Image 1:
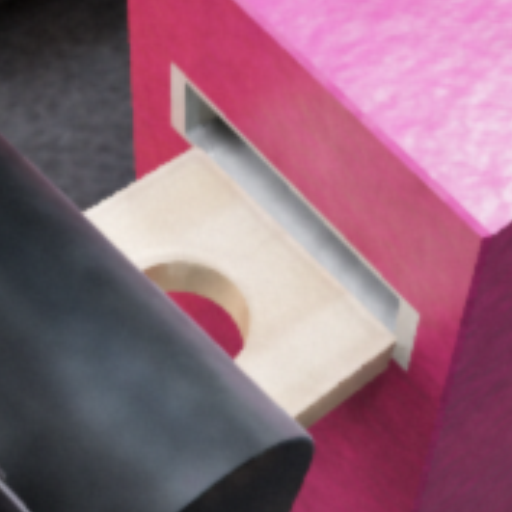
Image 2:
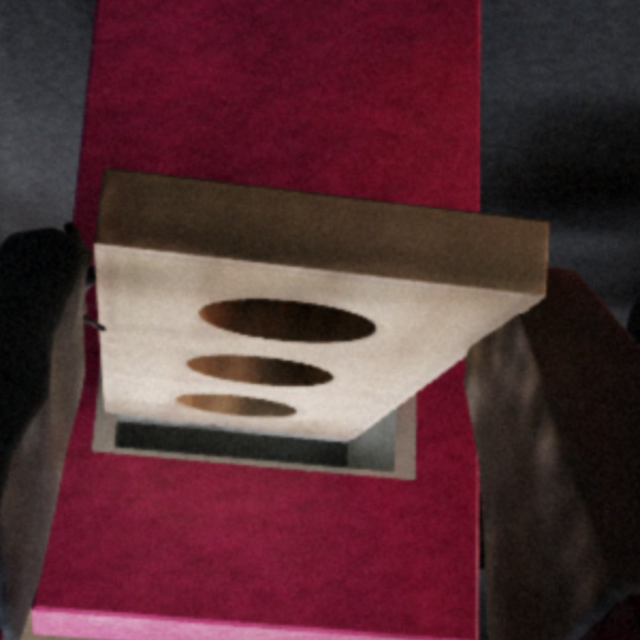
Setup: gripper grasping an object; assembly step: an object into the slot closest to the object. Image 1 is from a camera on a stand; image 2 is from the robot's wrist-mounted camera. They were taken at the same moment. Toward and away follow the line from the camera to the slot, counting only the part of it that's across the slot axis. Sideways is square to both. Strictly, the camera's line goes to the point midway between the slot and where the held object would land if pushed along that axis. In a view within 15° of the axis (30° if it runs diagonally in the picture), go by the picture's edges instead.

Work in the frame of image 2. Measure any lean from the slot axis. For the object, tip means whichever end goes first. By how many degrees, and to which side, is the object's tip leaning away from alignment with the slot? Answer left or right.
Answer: 2.9 degrees, right

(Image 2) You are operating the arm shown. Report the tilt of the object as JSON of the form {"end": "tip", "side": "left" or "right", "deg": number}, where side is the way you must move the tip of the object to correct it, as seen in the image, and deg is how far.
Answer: {"end": "tip", "side": "left", "deg": 2.9}

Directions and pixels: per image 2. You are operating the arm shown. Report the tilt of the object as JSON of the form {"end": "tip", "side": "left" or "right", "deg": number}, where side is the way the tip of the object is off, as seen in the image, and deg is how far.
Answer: {"end": "tip", "side": "right", "deg": 2.9}

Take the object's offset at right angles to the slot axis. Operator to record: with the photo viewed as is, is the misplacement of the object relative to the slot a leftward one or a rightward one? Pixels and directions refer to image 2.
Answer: Leftward

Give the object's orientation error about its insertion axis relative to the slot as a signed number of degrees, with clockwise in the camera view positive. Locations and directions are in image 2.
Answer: 1.7°

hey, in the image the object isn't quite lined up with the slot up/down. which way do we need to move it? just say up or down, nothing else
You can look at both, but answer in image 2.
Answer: down

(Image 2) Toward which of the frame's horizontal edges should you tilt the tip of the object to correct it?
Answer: Toward the bottom edge

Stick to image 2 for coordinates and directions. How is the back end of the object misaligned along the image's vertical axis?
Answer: Tilted down
